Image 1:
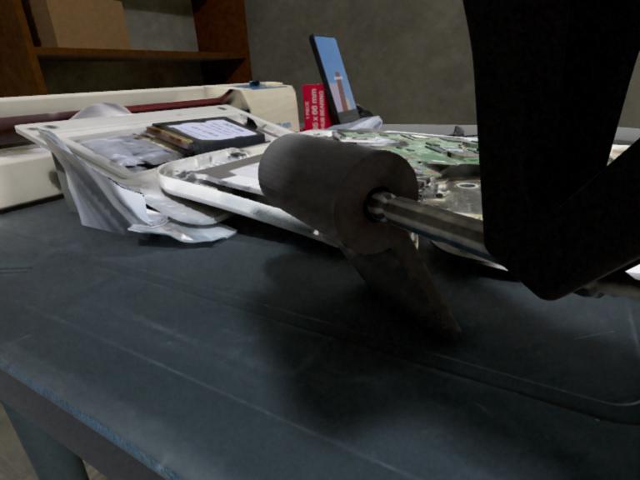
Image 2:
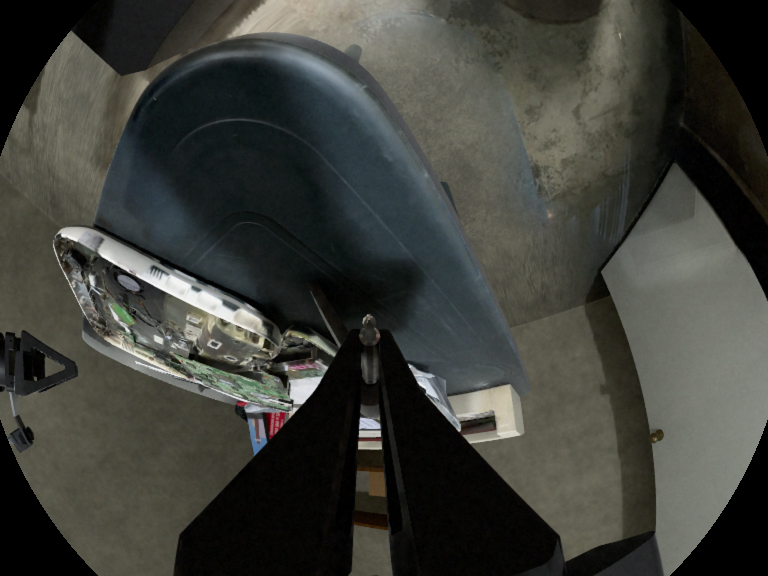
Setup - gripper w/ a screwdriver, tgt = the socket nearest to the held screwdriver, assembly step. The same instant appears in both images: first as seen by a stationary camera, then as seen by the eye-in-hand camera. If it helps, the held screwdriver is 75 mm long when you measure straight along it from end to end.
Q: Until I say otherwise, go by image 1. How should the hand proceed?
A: Swing the screwdriver's tail end 5° away from the camera, pivoting on its leading end. Then slide it straight in.
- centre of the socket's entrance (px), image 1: (378, 204)
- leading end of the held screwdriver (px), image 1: (377, 204)
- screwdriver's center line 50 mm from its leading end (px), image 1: (537, 257)
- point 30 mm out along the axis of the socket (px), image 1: (461, 236)
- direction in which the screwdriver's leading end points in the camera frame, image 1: [-0.42, -0.26, 0.87]
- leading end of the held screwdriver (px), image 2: (370, 376)
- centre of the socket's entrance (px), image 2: (369, 376)
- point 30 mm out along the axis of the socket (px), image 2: (363, 357)
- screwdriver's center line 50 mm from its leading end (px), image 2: (369, 347)
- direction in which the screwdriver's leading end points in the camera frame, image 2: [-0.04, 0.50, 0.87]
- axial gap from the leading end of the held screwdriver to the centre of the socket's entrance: 0.4 mm
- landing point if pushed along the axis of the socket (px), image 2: (370, 377)
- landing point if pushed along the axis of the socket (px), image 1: (376, 204)

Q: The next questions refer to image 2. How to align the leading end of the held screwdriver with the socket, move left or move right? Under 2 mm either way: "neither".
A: neither
